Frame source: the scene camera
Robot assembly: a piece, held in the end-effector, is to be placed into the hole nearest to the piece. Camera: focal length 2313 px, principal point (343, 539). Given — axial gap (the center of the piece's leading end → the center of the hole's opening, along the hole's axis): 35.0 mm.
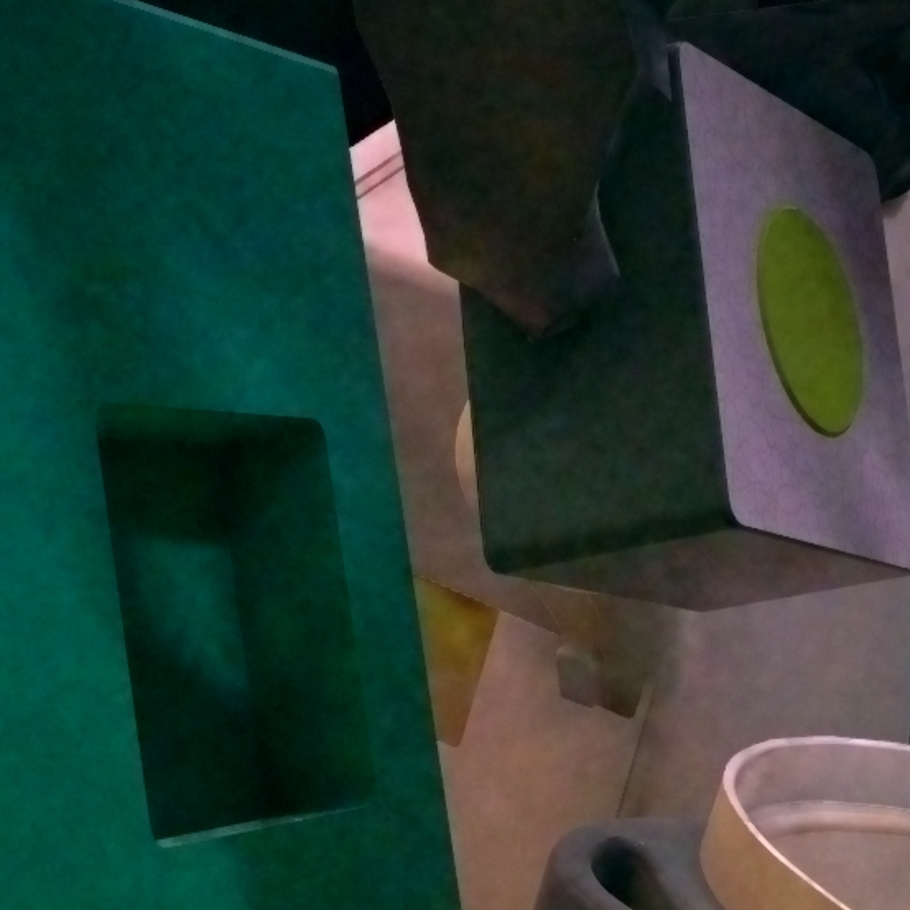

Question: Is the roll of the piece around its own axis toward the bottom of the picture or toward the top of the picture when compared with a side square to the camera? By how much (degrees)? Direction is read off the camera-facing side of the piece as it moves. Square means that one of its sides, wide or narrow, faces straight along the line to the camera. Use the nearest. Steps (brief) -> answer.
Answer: Across its leading end, its midline runs from (556, 169) to (600, 596)
Square to the camera, that would run from (525, 162) to (630, 593)
So it's rolled about 17° toward the top of the picture
Final answer: up, 17°
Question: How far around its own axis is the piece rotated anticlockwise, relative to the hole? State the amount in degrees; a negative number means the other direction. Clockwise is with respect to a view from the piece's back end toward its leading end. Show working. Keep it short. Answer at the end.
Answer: Across its leading end, its midline runs from (556, 169) to (600, 596)
Matched to the hole, that would run from (542, 164) to (614, 597)
So it's rolled about 8° clockwise
Final answer: -8
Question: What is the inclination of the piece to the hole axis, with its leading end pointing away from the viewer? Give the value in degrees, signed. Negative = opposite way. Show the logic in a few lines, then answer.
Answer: If it were straight, the piece would be seen about 66° from end-on
It's seen about 62° from end-on
Its back end leans 66 - 62 = 4° toward the viewer, so its leading end points away from the viewer
Final answer: +4
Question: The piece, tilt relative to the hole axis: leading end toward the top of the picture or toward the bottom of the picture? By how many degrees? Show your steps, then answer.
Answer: Leading end at (578, 379)
20 mm back along its center line: (797, 324)
If it were straight, that would be at (805, 328)
The difference has a component of 5.3 px toward the top of the picture
At about 12.68 px/mm, that's 5.3 / 12.68 = 0.4 mm
Its back end leans asin(0.4 / 20) = 1° that way, so its leading end points toward the bottom of the picture
Final answer: down, 1°
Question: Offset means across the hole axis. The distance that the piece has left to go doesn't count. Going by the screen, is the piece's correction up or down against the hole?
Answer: The correction is down on the screen.
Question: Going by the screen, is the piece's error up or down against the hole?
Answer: The error is up on the screen.
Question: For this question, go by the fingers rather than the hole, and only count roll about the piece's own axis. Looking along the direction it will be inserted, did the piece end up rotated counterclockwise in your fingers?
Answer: No
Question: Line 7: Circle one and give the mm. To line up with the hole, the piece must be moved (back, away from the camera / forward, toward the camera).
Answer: Forward, toward the camera, 3.2 mm
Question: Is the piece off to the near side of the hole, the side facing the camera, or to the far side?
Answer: far
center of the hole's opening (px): (245, 616)
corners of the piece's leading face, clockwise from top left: (437, 113), (659, 217), (703, 616), (479, 574)
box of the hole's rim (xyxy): [92, 401, 378, 850]
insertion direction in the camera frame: [-0.85, 0.16, 0.50]
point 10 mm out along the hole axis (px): (339, 600)
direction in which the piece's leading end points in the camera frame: [-0.81, 0.18, 0.56]
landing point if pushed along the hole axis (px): (232, 455)
